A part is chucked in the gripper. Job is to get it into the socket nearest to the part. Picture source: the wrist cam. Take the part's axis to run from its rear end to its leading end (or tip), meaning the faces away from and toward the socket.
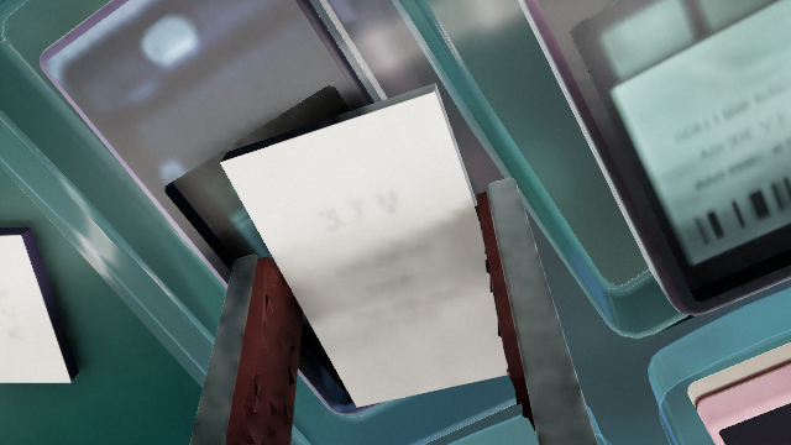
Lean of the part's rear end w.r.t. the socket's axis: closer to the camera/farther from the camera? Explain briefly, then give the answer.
If it were straight, the part would be seen about 30° from end-on
It's seen about 35° from end-on
Its rear end leans 35 - 30 = 5° farther from the camera, so its leading end points closer to the camera
Answer: Farther
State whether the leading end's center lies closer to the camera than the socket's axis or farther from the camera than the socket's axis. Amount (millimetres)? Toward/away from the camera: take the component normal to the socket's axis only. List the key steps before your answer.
Leading end at (391, 262), socket at (338, 265)
Gap along the axis ≈ 6.4 mm
Pushed straight in, it lands at (392, 247)
Its miss has a component of 27.0 px closer to the camera
Scale that way ≈ 3.98 px/mm
Offset = 27.0 / 3.98 = 6.8 mm
Answer: 6.8 mm closer
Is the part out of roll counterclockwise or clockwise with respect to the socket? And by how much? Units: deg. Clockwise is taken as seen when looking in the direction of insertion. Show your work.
Across its leading end, its midline runs from (300, 286) to (488, 236)
Matched to the socket, that would run from (310, 300) to (480, 219)
So it's rolled about 12° clockwise
Answer: 12° clockwise
